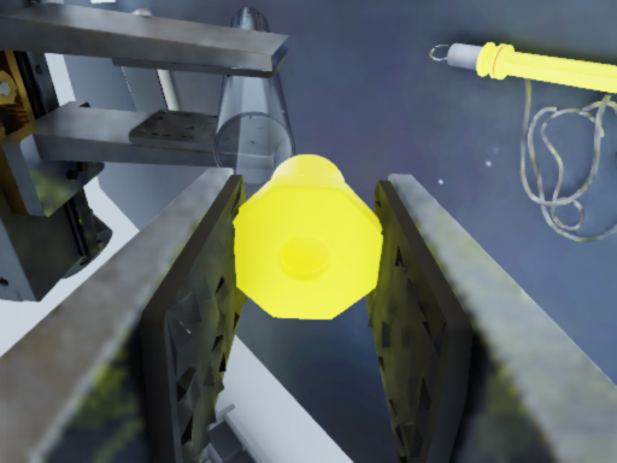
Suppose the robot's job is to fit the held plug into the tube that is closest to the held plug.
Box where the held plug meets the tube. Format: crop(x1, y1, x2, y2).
crop(180, 100, 490, 410)
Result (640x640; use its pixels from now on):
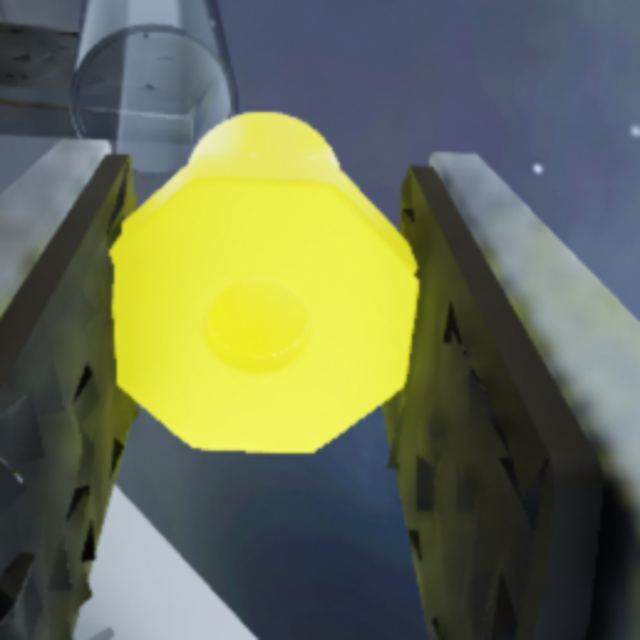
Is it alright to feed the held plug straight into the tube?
No. Tilt the held plug's rear end 7° right and 9° away from the camera, pivoting on its leading end. Shift the held plug 10.3 mm left and 3.5 mm toward the camera. Then push it straight in.
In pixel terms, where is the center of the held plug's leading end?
(263, 186)
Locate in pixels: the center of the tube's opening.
(155, 106)
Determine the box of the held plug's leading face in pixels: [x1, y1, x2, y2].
[185, 110, 341, 257]
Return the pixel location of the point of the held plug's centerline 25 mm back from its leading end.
(258, 305)
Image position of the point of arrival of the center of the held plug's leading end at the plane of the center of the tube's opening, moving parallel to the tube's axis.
(248, 123)
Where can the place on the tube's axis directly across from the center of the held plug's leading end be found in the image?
(157, 170)
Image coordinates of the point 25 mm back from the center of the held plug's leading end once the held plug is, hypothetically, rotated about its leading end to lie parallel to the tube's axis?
(299, 343)
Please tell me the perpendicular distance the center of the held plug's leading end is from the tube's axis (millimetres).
10.9 mm
